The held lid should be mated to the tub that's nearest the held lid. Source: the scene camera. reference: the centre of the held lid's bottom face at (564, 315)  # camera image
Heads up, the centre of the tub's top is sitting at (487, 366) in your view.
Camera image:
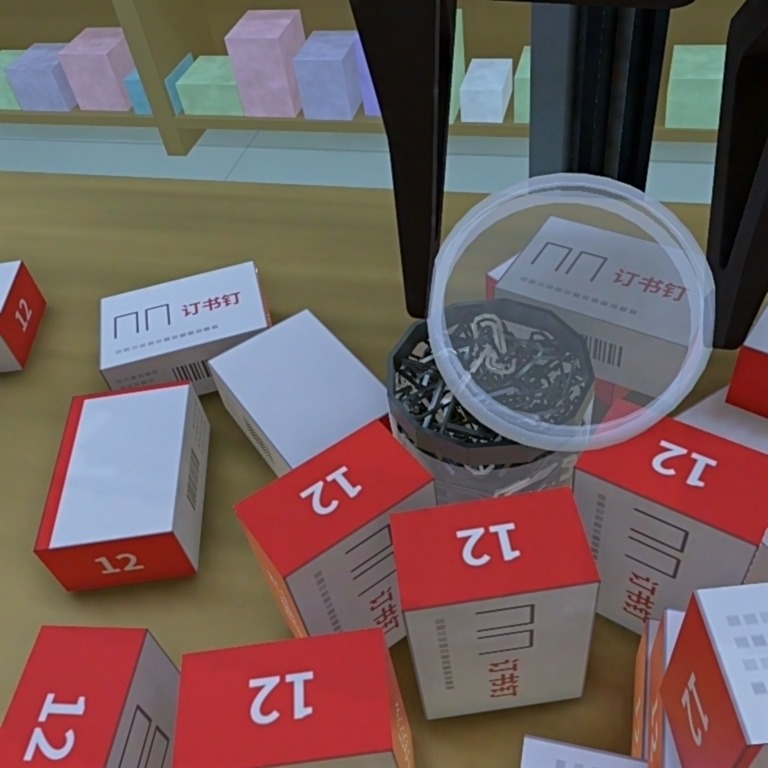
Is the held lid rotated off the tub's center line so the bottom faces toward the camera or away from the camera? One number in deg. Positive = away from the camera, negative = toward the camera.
30
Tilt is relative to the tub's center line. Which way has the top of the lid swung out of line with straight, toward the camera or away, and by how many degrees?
Toward the camera, 30°
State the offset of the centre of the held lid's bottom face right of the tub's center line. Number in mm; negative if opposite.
16.4
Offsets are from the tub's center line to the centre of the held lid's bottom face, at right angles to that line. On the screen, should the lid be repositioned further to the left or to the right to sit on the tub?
It should be repositioned further to the left.
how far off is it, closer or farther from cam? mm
closer, 8.8 mm
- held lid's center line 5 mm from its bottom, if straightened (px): (565, 297)
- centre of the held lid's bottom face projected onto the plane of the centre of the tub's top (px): (559, 395)
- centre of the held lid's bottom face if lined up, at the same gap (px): (484, 288)
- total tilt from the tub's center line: 30 deg
